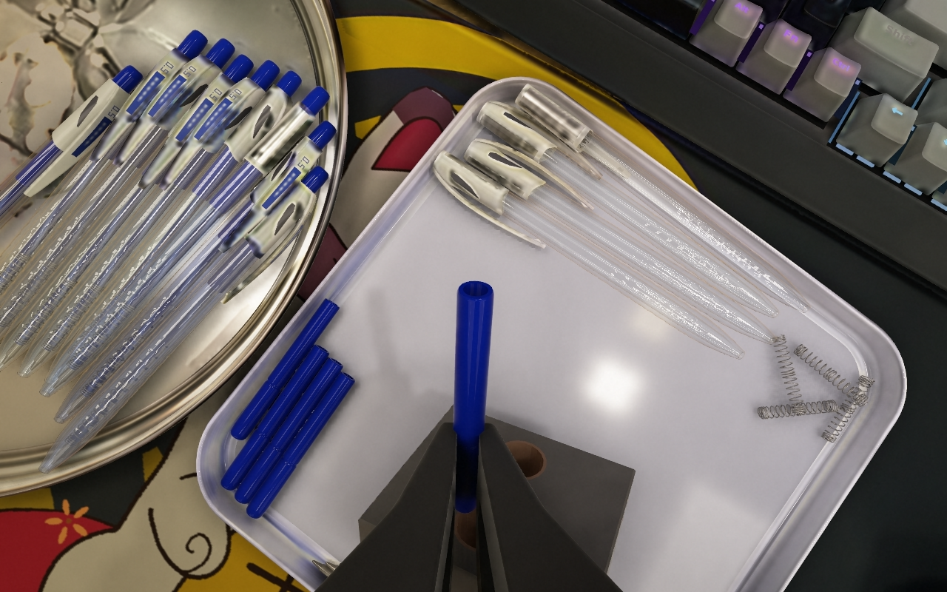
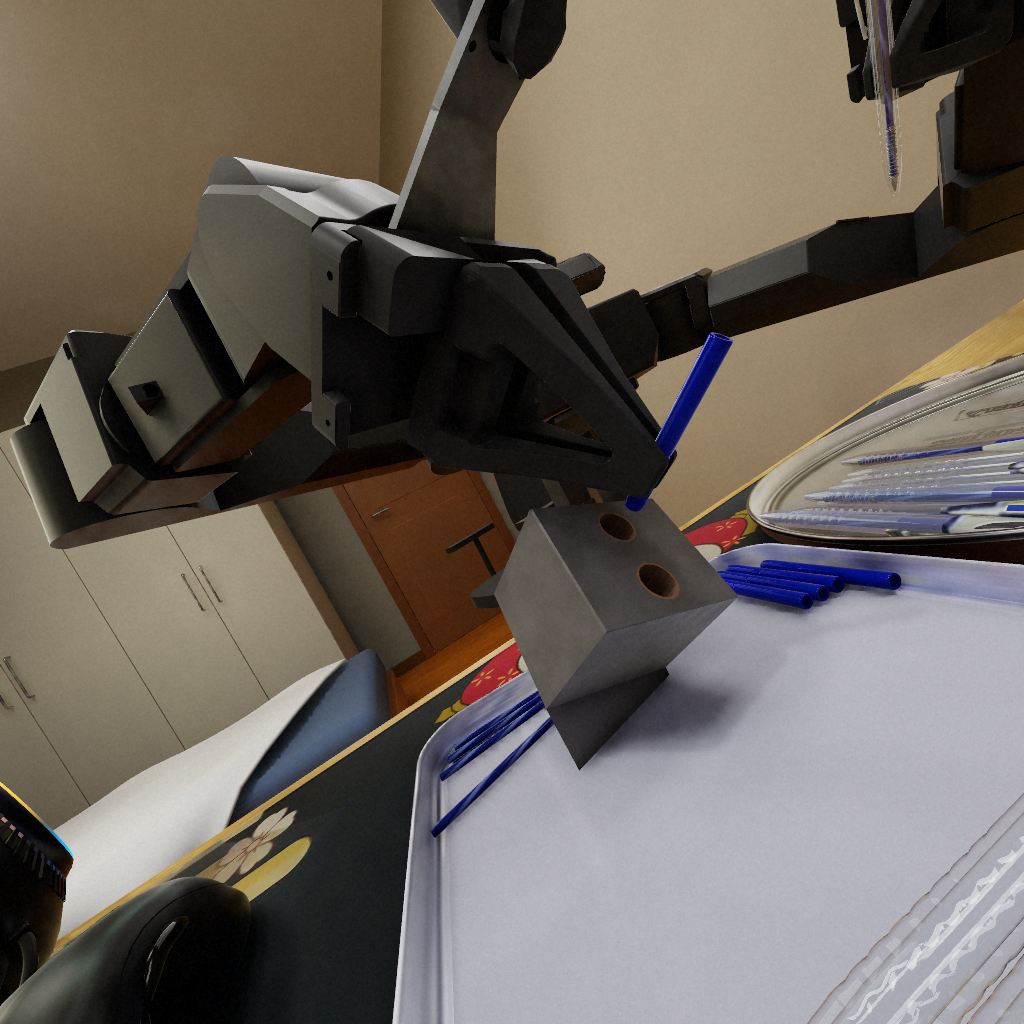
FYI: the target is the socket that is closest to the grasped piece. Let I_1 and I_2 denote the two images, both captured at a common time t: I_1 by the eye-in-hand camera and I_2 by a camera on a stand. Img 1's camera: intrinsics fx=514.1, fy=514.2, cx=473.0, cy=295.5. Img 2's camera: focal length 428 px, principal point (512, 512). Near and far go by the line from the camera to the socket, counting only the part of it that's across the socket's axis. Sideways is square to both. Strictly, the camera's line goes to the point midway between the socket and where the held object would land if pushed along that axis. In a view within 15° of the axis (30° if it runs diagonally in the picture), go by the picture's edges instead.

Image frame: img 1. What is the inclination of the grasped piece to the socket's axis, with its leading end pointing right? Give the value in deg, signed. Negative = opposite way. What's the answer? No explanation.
0

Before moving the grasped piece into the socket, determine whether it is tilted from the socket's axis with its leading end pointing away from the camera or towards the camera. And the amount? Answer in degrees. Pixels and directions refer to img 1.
away, 4°

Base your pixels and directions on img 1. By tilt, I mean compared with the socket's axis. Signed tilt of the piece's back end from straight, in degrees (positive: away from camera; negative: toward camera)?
-4°
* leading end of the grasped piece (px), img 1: (464, 504)
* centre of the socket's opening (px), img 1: (483, 525)
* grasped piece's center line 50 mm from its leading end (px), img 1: (474, 319)
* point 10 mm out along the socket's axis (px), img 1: (485, 494)
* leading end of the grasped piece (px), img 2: (632, 507)
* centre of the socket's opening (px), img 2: (617, 526)
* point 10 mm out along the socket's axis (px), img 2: (630, 504)
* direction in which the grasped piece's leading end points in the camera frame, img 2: [-0.23, 0.76, 0.61]
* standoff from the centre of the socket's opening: 6.6 mm
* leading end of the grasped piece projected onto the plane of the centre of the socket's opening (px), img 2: (623, 521)
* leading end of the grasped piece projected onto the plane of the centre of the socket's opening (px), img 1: (463, 524)

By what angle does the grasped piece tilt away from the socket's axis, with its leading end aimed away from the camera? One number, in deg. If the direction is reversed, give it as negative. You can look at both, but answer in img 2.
-1

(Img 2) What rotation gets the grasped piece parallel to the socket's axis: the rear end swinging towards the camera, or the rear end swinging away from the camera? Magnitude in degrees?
towards, 1°
